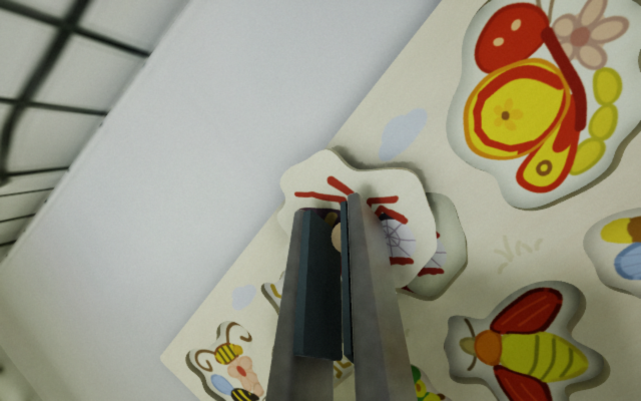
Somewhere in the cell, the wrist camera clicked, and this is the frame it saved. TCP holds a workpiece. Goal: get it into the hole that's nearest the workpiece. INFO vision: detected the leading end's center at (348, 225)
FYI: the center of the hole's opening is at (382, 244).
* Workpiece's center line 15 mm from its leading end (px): (337, 242)
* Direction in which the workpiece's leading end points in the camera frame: [0.35, -0.31, 0.89]
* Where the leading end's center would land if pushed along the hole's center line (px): (352, 218)
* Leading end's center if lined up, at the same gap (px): (380, 254)

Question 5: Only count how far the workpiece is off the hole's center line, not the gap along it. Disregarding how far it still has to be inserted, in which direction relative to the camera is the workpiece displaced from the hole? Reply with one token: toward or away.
toward

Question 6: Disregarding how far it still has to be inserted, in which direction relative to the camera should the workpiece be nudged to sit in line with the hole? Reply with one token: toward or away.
away

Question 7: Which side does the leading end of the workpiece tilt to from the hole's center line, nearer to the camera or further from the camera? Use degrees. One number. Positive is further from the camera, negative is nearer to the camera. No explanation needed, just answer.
-4
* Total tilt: 4 deg
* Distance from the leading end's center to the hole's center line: 17.3 mm
